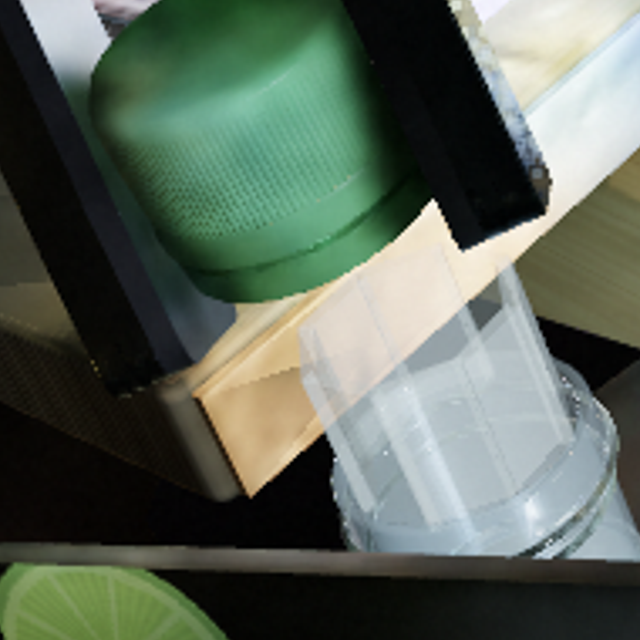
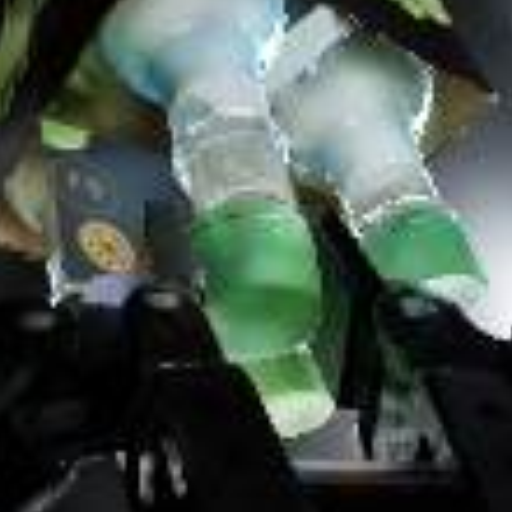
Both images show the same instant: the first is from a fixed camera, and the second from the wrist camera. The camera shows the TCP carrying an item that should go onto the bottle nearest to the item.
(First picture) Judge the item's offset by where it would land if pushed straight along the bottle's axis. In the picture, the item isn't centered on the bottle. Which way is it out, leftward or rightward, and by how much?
Leftward, 3.0 mm
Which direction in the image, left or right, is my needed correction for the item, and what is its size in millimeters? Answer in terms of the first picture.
Right, 3.0 mm
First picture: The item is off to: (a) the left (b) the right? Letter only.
a
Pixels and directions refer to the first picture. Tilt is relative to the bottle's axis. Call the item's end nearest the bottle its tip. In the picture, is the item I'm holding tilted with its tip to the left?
No
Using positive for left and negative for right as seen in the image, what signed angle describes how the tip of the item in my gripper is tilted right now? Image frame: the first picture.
-6°
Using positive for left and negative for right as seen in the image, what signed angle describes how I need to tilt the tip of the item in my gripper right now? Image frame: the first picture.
6°
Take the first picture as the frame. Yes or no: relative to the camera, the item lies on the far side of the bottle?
Yes
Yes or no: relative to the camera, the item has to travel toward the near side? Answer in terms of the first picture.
Yes
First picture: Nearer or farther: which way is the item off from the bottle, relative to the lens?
Farther
